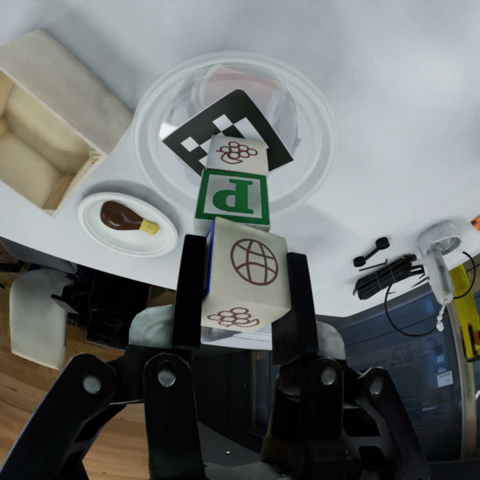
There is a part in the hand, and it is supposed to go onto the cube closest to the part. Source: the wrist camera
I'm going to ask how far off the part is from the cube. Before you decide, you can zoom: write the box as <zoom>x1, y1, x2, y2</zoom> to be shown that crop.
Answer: <zoom>160, 170, 330, 340</zoom>
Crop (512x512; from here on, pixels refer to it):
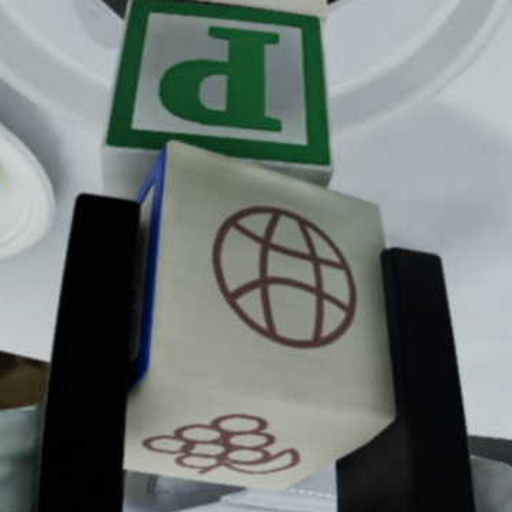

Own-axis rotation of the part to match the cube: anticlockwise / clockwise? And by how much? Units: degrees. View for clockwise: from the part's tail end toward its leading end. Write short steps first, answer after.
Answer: Across its leading end, its midline runs from (127, 208) to (325, 262)
Matched to the cube, that would run from (122, 228) to (337, 244)
So it's rolled about 18° clockwise
Answer: 18° anticlockwise

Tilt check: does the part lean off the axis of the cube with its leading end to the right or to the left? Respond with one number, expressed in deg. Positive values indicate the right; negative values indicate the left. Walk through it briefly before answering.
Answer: Leading end at (231, 237)
20 mm back along its center line: (230, 372)
If it were straight, that would be at (226, 377)
The difference has a component of 2.9 px to the right
At about 8.3 px/mm, that's 2.9 / 8.3 = 0.3 mm
Its tail end leans asin(0.3 / 20) = 1° that way, so its leading end points to the left
Answer: -1

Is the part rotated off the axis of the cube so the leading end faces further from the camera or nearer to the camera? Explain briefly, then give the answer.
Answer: If it were straight, the part would be seen about 59° from end-on
It's seen about 54° from end-on
Its tail end leans 59 - 54 = 5° nearer to the camera, so its leading end points further from the camera
Answer: further

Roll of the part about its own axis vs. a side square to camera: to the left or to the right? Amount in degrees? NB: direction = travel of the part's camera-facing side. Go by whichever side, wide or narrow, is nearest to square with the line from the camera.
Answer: 24° right

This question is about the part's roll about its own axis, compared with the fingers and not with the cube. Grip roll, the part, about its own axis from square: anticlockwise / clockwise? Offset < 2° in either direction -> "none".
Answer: clockwise
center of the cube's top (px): (208, 222)
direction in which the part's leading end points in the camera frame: [0.00, -0.78, 0.62]
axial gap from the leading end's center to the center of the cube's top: 3.3 mm
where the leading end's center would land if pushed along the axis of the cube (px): (232, 216)
